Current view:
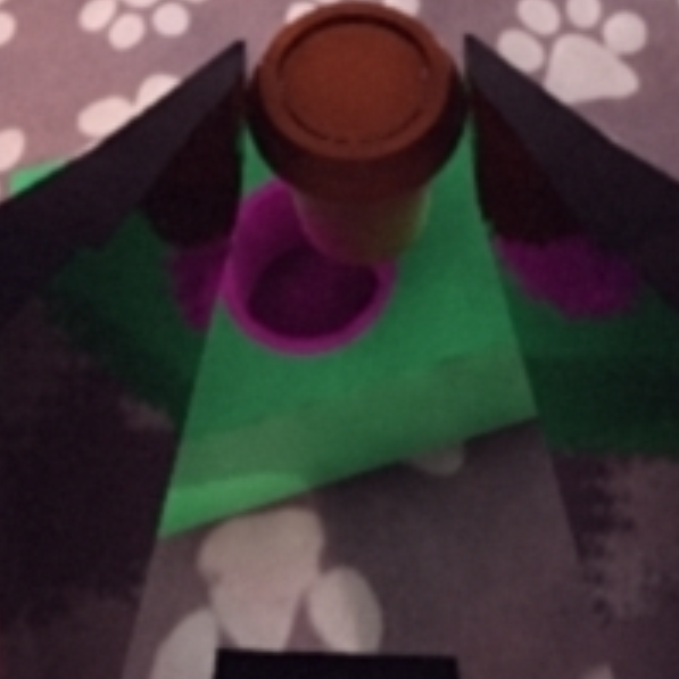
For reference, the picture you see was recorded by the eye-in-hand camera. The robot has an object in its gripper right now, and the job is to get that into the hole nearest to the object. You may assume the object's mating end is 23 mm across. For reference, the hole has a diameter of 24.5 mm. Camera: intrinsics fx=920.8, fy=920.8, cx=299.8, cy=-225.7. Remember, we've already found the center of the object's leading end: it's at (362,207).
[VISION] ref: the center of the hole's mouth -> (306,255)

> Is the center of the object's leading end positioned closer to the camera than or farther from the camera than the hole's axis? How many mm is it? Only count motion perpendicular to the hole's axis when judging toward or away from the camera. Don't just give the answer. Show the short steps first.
Leading end at (362,207), hole at (306,255)
Gap along the axis ≈ 7.9 mm
Pushed straight in, it lands at (365,234)
Its miss has a component of 11.9 px farther from the camera
Scale that way ≈ 6.22 px/mm
Offset = 11.9 / 6.22 = 1.9 mm
So: farther, 1.9 mm
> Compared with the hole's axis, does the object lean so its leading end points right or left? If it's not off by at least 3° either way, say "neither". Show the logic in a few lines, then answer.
Leading end at (362,207)
30 mm back along its center line: (354,83)
If it were straight, that would be at (350,88)
The difference has a component of 4.8 px right
At about 7.28 px/mm, that's 4.8 / 7.28 = 0.7 mm
Its upper end leans asin(0.7 / 30) = 1° that way, so its leading end points left
So: neither
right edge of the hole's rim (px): (382,243)
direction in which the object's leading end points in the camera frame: [0.08, 0.83, 0.55]
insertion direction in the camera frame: [0.10, 0.81, 0.57]
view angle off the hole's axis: 28°
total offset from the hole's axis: 10.0 mm
